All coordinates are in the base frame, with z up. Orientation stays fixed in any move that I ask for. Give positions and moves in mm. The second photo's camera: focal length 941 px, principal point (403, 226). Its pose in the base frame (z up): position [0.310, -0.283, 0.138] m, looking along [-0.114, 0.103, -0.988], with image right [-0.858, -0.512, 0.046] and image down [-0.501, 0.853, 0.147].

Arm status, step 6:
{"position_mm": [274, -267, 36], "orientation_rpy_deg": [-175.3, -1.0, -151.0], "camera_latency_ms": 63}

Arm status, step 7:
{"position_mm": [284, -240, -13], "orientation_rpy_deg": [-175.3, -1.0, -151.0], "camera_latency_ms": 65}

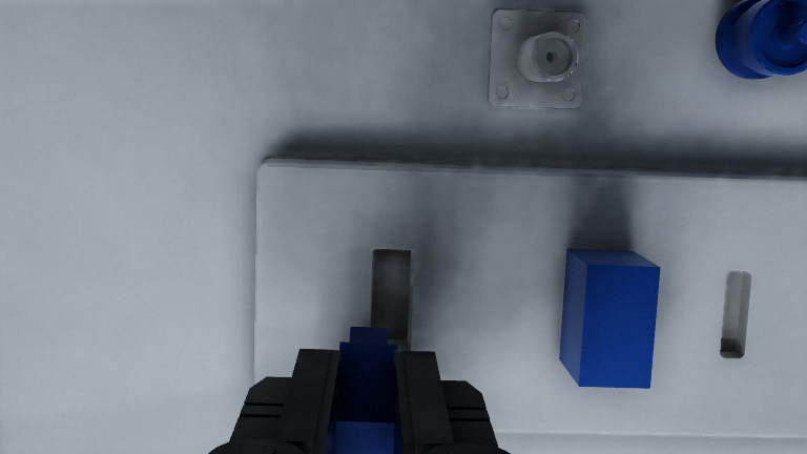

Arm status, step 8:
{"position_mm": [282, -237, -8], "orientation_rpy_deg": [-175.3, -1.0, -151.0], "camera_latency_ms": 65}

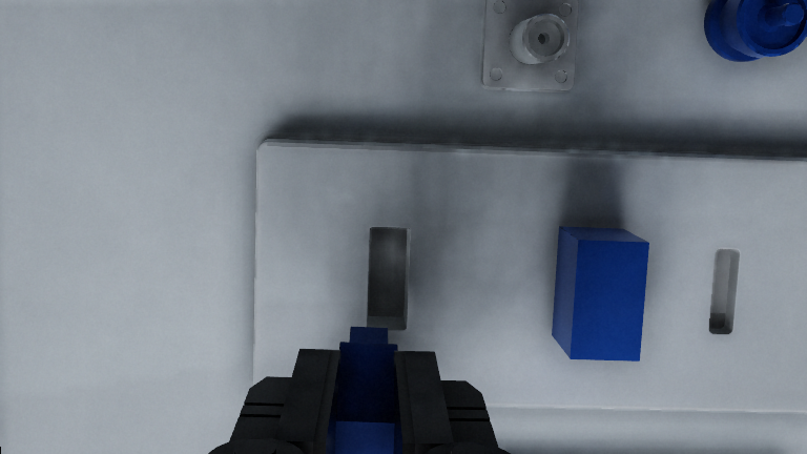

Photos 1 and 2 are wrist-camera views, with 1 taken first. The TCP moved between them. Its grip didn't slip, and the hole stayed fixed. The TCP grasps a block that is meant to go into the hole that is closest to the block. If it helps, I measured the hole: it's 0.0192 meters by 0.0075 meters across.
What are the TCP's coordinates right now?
[282, -237, -8]
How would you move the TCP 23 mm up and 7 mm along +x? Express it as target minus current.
[7, 0, 23]
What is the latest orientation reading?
[-175.3, -1.0, -151.0]
